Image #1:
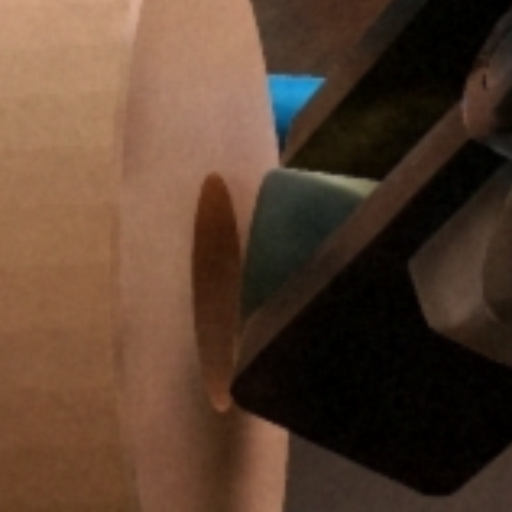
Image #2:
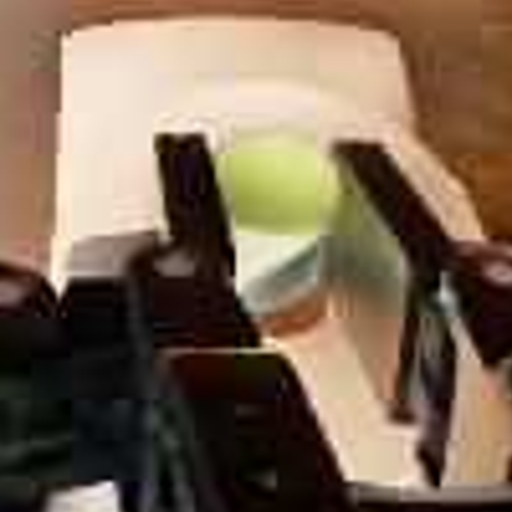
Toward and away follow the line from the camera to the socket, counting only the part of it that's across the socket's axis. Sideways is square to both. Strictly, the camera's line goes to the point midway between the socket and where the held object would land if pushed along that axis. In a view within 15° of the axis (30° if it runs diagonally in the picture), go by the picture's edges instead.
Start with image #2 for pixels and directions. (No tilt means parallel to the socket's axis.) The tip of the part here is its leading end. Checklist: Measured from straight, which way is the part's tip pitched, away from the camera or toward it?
The tip is pitched 12° toward the camera.
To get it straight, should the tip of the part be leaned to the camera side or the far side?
Lean it 12° to the far side.
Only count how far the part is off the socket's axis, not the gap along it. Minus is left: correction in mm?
3.3 mm
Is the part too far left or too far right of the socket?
left
